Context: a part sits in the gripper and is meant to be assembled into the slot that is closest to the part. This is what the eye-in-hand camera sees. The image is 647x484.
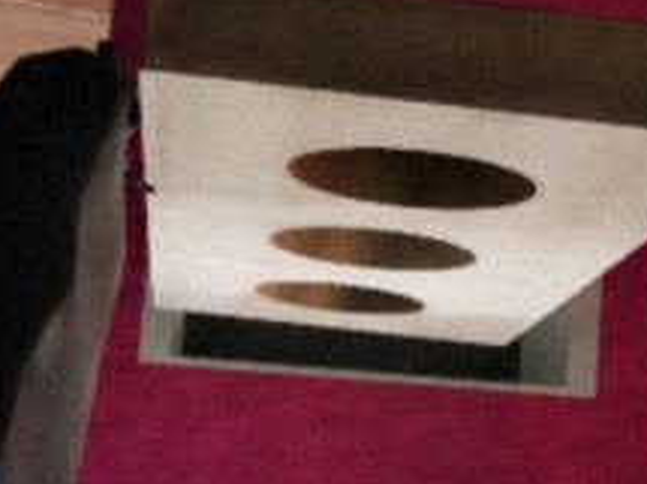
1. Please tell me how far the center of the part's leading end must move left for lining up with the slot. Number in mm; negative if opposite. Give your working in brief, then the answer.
Leading end at [332, 296], slot at [372, 316]
Gap along the axis ≈ 1.9 mm
Pushed straight in, it lands at [330, 297]
Its miss has a component of 41.1 px left
Scale that way ≈ 12.19 px/mm
Offset = 41.1 / 12.19 = 3.4 mm
Answer: -3.4
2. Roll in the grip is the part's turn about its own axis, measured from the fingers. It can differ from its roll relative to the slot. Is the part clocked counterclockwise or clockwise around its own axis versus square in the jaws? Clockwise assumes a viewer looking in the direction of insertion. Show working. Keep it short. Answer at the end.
Across its leading end, its midline runs from [156, 275] to [506, 316]
Square in the fingers, that would run from [156, 281] to [506, 310]
So it's rolled about 2° clockwise
Answer: Clockwise
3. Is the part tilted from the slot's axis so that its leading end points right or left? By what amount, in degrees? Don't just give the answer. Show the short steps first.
Leading end at [332, 296]
50 mm back along its center line: [409, 152]
If it were straight, that would be at [377, 227]
The difference has a component of 32.7 px right
At about 18.39 px/mm, that's 32.7 / 18.39 = 1.8 mm
Its rear end leans asin(1.8 / 50) = 2° that way, so its leading end points left
Answer: Left, 2°
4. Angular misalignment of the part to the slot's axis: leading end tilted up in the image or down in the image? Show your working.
Leading end at [332, 296]
50 mm back along its center line: [409, 152]
If it were straight, that would be at [377, 227]
The difference has a component of 76.3 px up in the image
At about 18.25 px/mm, that's 76.3 / 18.25 = 4.2 mm
Its rear end leans asin(4.2 / 50) = 5° that way, so its leading end points down in the image
Answer: Down
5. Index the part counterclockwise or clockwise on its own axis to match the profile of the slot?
Counterclockwise
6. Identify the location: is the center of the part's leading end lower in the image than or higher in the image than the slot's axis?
Higher
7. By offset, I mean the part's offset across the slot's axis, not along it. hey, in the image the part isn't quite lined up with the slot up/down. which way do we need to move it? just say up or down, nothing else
down
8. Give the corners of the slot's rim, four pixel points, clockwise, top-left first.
[178, 245], [572, 277], [565, 387], [169, 355]
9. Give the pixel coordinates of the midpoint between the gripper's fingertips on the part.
[413, 145]
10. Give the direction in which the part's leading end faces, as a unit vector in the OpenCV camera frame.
[-0.07, 0.22, 0.97]
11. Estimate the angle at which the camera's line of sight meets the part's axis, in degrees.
10°
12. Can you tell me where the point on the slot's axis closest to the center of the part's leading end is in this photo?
[373, 314]
